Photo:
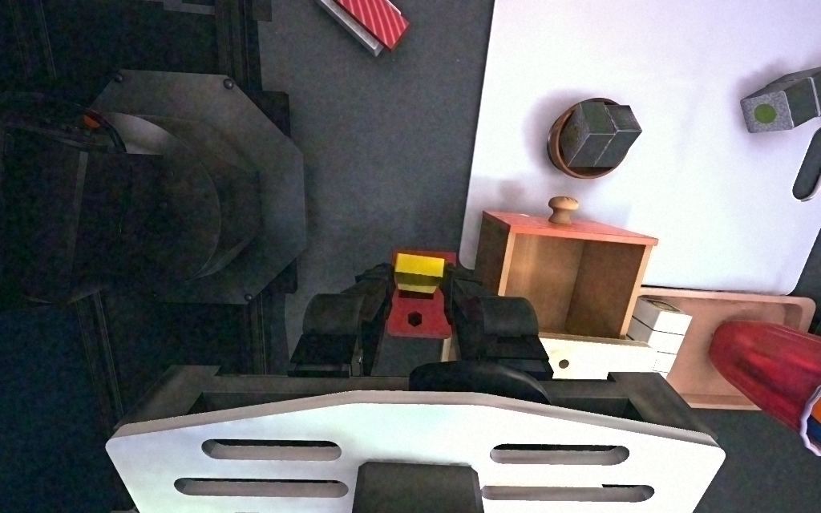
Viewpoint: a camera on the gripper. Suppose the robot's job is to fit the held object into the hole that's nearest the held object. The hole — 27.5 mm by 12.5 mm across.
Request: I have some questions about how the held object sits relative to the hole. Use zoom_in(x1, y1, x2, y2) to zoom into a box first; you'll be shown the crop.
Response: zoom_in(380, 210, 480, 310)
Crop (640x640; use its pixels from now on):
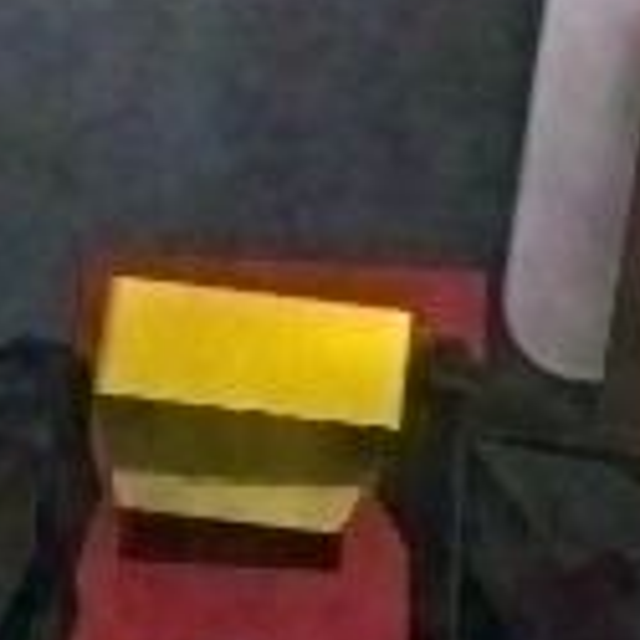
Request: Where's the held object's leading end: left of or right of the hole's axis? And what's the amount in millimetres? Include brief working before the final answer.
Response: Leading end at [231, 477], hole at [231, 515]
Gap along the axis ≈ 24.3 mm
Pushed straight in, it lands at [229, 517]
Its miss has a component of 1.8 px left
Scale that way ≈ 8.07 px/mm
Offset = 1.8 / 8.07 = 0.2 mm
So: left, 0.2 mm
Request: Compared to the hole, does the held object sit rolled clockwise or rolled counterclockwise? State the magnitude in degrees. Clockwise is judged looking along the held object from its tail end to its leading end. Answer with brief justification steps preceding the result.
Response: Across its leading end, its midline runs from [122, 464] to [341, 491]
Matched to the hole, that would run from [121, 471] to [342, 484]
So it's rolled about 4° clockwise
So: clockwise, 4°
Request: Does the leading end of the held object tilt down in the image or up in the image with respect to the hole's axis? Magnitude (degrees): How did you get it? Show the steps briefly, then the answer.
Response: Leading end at [231, 477]
50 mm back along its center line: [243, 403]
If it were straight, that would be at [238, 366]
The difference has a component of 36.8 px down in the image
At about 10.73 px/mm, that's 36.8 / 10.73 = 3.4 mm
Its tail end leans asin(3.4 / 50) = 4° that way, so its leading end points up in the image
So: up, 4°
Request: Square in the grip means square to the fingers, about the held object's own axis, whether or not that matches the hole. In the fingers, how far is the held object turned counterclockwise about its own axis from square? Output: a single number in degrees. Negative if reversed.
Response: -5
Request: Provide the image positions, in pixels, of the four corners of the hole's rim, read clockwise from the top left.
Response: [123, 459], [344, 472], [340, 572], [117, 559]
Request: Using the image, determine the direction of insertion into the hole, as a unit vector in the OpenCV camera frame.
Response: [0.00, 0.28, 0.96]
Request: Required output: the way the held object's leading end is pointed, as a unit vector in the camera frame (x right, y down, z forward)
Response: [0.00, 0.22, 0.98]
